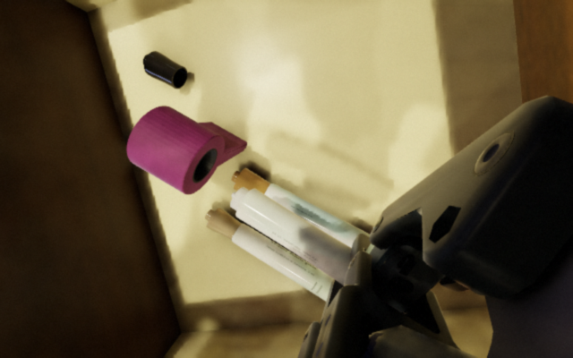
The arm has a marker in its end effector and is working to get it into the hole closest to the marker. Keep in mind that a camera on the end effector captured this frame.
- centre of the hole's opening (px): [205, 165]
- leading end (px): [232, 193]
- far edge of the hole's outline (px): [210, 169]
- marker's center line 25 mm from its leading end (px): [269, 217]
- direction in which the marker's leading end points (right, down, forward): [-0.85, -0.49, 0.22]
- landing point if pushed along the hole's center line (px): [202, 176]
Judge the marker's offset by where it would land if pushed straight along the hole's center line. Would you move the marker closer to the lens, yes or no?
Yes
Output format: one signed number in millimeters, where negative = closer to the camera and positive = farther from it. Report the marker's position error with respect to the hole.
4
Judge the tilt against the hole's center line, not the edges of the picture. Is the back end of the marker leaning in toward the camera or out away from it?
toward
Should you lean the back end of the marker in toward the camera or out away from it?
away
